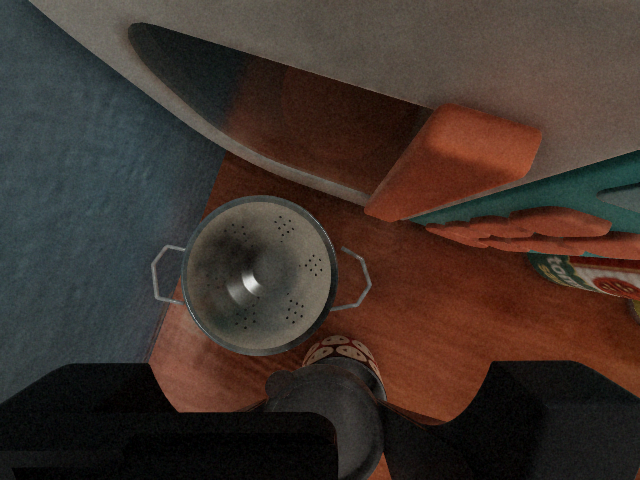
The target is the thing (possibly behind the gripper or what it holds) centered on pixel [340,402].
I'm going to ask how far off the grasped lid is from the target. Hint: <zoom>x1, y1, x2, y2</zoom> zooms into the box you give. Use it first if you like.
<zoom>180, 240, 420, 480</zoom>
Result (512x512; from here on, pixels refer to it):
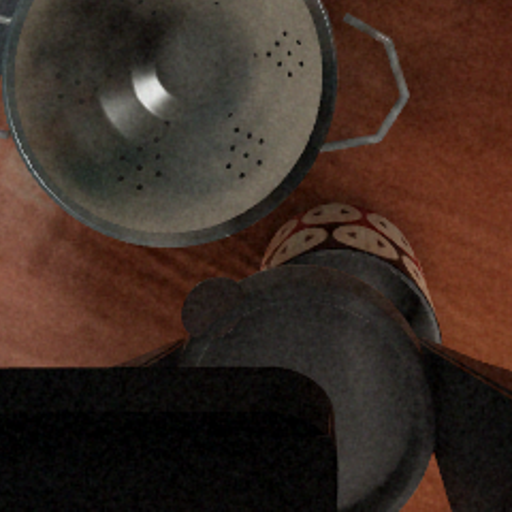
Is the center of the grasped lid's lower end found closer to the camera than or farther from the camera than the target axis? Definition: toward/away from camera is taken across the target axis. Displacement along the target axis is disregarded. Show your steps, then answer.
Leading end at (302, 386), target at (341, 347)
Gap along the axis ≈ 22.4 mm
Pushed straight on, it lands at (307, 324)
Its miss has a component of 18.8 px closer to the camera
Scale that way ≈ 3.15 px/mm
Offset = 18.8 / 3.15 = 6.0 mm
Answer: Closer
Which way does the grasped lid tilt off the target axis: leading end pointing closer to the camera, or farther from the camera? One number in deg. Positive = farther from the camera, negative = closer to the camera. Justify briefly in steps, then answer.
If it were straight, the grasped lid would be seen about 42° from end-on
It's seen about 42° from end-on
Its back end leans 42 - 42 = 0°
Answer: 0
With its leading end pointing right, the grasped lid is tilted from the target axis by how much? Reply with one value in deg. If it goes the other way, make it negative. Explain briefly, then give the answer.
Leading end at (302, 386)
10 mm back along its center line: (301, 423)
If it were straight, that would be at (298, 422)
The difference has a component of 3.0 px right
At about 4.11 px/mm, that's 3.0 / 4.11 = 0.7 mm
Its back end leans asin(0.7 / 10) = 4° that way, so its leading end points left
Answer: -4
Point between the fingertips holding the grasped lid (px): (298, 351)
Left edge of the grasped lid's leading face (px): (177, 379)
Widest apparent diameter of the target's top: 208 px
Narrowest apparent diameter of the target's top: 191 px
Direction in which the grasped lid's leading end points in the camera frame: [0.02, -0.02, 1.00]
